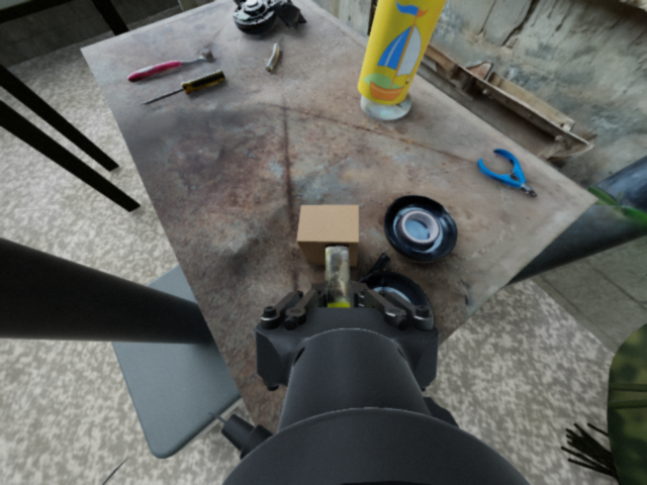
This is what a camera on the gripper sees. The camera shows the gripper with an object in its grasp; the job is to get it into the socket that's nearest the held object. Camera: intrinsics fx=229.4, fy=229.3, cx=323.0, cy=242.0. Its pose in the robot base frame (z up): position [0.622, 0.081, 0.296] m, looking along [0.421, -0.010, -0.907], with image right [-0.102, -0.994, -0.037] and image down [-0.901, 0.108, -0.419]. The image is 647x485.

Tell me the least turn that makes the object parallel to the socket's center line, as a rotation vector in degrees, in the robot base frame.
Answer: [-1, -7, -4]
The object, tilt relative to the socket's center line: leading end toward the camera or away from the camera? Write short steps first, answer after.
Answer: If it were straight, the object would be seen about 67° from end-on
It's seen about 60° from end-on
Its tail end leans 67 - 60 = 7° toward the camera, so its leading end points away from the camera
Answer: Away
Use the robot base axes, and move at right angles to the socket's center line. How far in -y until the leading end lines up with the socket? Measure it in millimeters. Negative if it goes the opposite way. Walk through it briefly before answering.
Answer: Move right ≈ 0.0 mm, along [-0.17, -0.99, 0.00]
Move away from the camera ≈ 4.2 mm, along [0.00, 0.00, -1.00]
y: 0.0 × -0.99 + 4.2 × 0.0 = 0.0 mm
Answer: 0.0
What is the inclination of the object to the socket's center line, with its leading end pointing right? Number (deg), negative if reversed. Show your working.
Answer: Leading end at (336, 248)
50 mm back along its center line: (338, 293)
If it were straight, that would be at (334, 294)
The difference has a component of 3.6 px right
At about 1.03 px/mm, that's 3.6 / 1.03 = 3.5 mm
Its tail end leans asin(3.5 / 50) = 4° that way, so its leading end points left
Answer: -4
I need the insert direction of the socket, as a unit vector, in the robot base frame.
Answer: [0.99, -0.17, 0.00]
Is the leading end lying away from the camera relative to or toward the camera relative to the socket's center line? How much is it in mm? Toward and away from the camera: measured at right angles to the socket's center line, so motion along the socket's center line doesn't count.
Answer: Can't tell exactly from this view: somewhere between 6.0 mm toward and 6.0 mm away. A closer look or another angle would help.
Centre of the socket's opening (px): (336, 246)
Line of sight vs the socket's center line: 66 deg
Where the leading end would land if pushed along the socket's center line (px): (336, 245)
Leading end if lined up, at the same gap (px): (336, 249)
